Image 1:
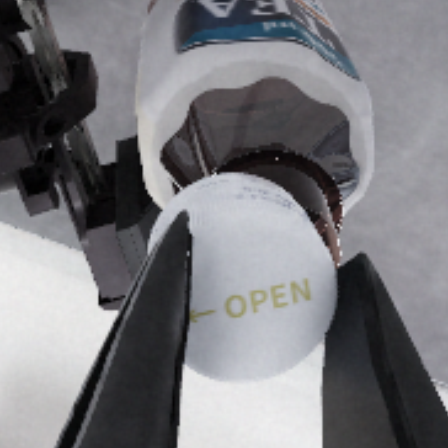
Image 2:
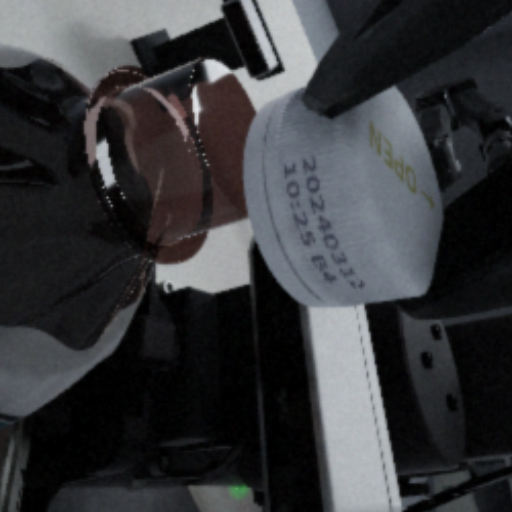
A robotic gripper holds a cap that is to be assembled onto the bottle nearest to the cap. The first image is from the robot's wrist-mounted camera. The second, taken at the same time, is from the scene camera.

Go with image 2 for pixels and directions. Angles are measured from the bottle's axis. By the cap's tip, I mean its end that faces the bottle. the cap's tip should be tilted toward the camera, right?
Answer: yes
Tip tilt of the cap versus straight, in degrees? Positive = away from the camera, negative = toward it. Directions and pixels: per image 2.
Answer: +12°
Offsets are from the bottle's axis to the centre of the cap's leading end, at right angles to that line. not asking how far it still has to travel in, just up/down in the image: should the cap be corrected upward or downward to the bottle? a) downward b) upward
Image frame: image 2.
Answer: b
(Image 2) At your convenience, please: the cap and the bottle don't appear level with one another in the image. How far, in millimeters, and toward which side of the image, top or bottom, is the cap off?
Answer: Toward the bottom, 12 mm
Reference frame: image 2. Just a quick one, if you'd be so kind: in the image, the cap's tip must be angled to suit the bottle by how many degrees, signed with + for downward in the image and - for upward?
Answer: +2°
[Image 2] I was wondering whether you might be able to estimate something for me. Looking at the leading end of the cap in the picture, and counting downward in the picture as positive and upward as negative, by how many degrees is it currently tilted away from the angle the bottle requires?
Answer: -2°
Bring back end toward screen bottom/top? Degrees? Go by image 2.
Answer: Toward screen top, 2°
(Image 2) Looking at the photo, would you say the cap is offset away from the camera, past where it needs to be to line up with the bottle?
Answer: Yes
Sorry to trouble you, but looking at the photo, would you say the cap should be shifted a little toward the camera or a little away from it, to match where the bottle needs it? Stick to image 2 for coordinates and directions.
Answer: toward
